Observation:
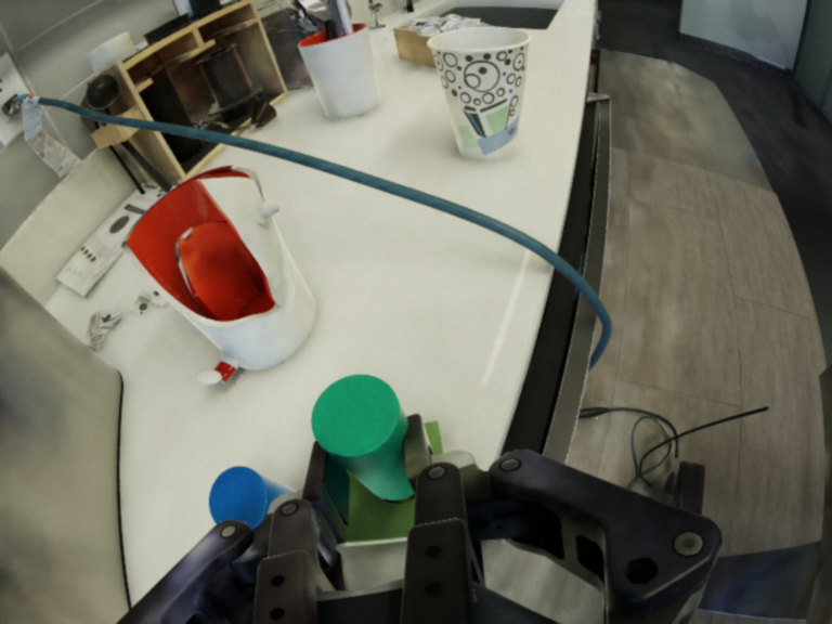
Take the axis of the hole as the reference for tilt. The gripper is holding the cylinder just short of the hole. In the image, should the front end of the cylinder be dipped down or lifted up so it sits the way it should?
up
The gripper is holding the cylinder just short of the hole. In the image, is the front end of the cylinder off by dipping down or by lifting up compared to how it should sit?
down
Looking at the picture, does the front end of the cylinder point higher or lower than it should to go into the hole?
lower
